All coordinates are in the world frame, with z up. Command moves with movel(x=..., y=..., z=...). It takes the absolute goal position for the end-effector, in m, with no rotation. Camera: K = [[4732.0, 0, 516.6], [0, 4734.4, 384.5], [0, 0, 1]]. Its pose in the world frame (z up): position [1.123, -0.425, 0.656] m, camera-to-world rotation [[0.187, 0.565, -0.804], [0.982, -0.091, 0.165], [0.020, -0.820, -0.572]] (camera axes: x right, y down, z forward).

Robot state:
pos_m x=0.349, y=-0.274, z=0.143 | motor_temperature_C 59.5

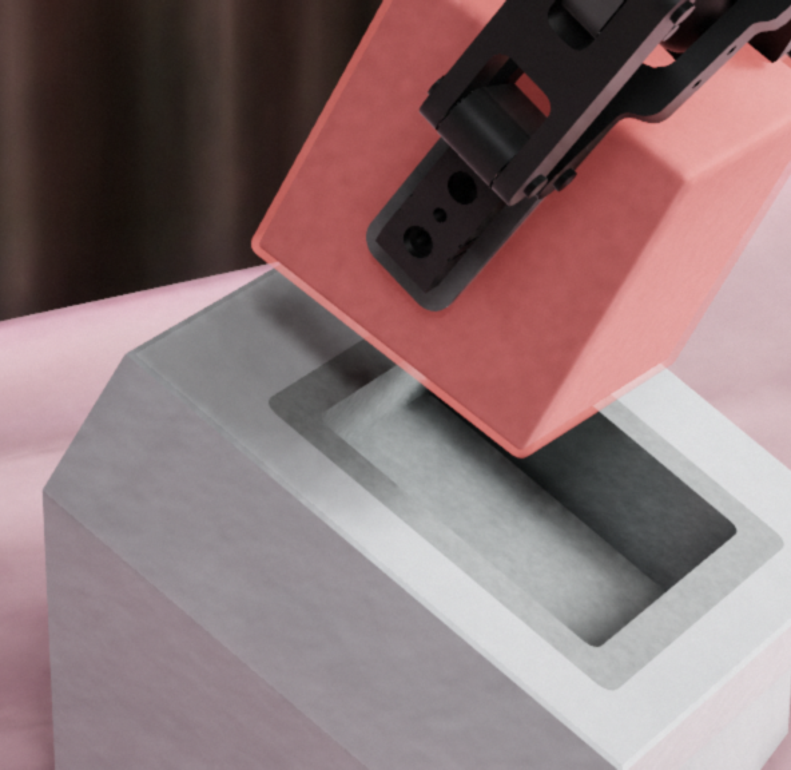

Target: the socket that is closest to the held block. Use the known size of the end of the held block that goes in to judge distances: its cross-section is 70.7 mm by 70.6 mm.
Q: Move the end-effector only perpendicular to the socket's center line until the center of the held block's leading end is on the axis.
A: movel(x=0.362, y=-0.250, z=0.129)
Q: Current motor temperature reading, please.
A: 59.5 C
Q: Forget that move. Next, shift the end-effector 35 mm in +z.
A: movel(x=0.349, y=-0.274, z=0.178)
